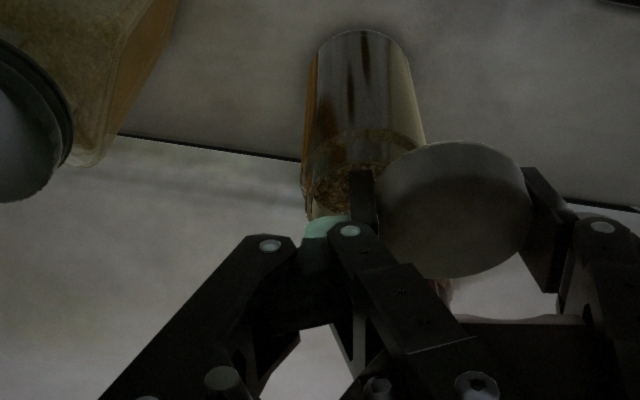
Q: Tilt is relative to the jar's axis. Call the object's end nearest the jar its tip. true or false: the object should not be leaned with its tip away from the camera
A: false
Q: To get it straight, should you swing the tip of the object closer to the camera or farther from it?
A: farther
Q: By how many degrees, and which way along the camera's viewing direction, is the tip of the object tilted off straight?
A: 4° toward the camera
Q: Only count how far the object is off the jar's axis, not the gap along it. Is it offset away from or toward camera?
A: Toward
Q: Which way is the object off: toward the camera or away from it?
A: Toward the camera, 2.2 mm.
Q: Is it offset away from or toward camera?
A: Toward
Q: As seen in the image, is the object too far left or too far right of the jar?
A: Too far right
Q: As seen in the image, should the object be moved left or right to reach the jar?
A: Left
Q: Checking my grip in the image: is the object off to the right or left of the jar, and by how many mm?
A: Right, 23.4 mm
